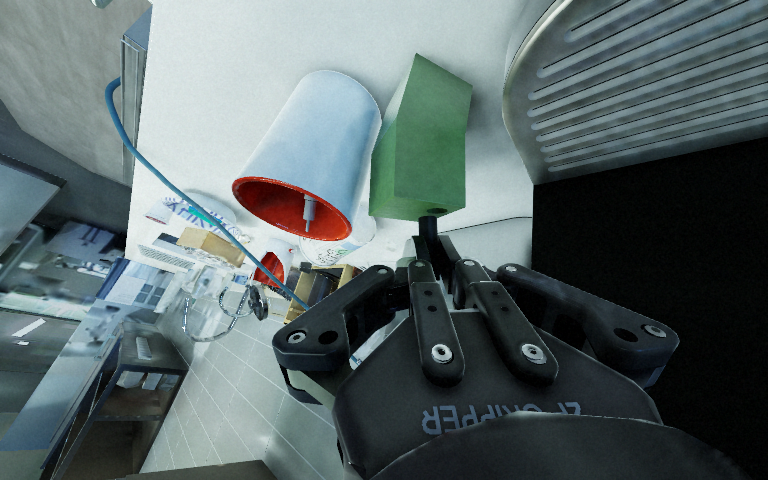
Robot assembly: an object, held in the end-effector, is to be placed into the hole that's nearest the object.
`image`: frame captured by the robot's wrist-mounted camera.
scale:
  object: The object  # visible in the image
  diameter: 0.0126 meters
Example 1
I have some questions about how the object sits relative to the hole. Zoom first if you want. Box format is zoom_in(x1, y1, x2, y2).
zoom_in(370, 180, 470, 280)
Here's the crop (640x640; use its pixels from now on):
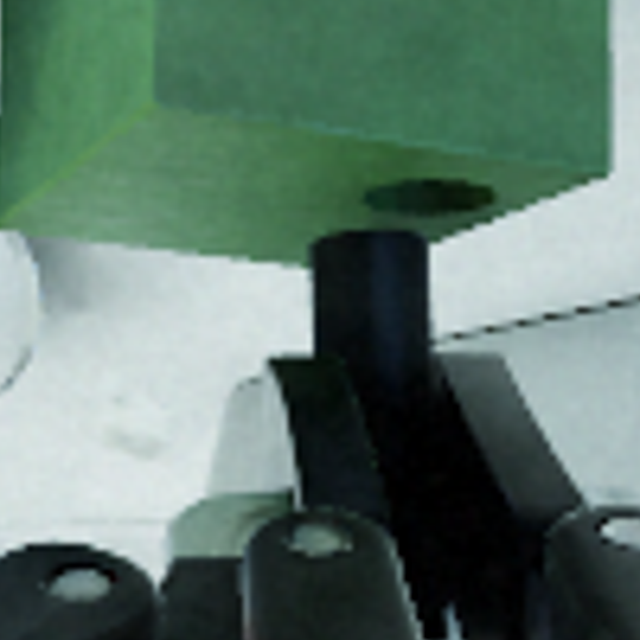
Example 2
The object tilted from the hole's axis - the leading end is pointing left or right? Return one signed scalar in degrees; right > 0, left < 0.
-3
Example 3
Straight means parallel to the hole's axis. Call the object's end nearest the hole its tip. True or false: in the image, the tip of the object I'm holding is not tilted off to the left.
False
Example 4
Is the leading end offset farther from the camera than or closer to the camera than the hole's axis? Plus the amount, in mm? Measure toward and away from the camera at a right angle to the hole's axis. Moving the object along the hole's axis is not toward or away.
Can't tell exactly from this view: probably between 3.0 mm farther and 13.0 mm farther. A closer look or another angle would help.
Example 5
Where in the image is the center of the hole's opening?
(428, 198)
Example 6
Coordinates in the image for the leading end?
(368, 242)
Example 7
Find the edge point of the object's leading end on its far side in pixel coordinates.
(368, 256)
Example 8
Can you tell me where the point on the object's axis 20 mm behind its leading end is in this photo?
(376, 430)
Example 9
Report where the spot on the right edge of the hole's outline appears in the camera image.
(497, 197)
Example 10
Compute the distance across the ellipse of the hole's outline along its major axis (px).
137 px
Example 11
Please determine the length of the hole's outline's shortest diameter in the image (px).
36 px
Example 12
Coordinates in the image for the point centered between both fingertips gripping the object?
(377, 434)
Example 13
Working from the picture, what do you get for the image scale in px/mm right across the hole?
10.0
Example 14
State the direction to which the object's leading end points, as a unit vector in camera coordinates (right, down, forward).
[-0.01, -0.99, 0.15]
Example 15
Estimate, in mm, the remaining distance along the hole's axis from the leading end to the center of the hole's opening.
3.3 mm
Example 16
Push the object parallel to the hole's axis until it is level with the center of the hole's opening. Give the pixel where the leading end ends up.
(368, 212)
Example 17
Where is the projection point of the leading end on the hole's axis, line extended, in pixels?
(428, 229)
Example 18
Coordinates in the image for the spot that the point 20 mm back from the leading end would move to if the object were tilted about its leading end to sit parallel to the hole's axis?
(365, 430)
